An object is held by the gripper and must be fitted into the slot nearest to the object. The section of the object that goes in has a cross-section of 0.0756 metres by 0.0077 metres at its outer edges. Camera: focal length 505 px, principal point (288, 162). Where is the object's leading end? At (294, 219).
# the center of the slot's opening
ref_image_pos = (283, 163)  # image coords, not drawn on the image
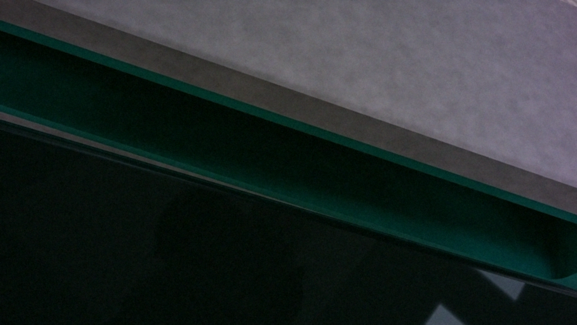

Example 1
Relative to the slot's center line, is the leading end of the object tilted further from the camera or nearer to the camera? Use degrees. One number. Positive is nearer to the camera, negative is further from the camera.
-5
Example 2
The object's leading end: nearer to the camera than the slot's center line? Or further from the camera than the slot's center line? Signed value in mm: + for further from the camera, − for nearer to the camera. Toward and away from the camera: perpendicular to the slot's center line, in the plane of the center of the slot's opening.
-5.0
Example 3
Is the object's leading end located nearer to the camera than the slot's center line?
Yes
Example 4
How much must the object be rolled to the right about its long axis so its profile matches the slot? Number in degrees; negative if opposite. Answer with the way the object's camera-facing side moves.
1
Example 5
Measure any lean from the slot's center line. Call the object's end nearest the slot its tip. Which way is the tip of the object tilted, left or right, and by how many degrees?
Left, 2 degrees
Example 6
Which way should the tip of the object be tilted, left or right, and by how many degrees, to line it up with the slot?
Right, 2 degrees
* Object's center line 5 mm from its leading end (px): (285, 266)
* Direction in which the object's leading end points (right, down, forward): [0.16, -0.77, 0.62]
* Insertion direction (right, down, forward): [0.20, -0.81, 0.55]
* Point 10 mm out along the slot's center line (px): (263, 242)
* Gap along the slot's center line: 9.2 mm
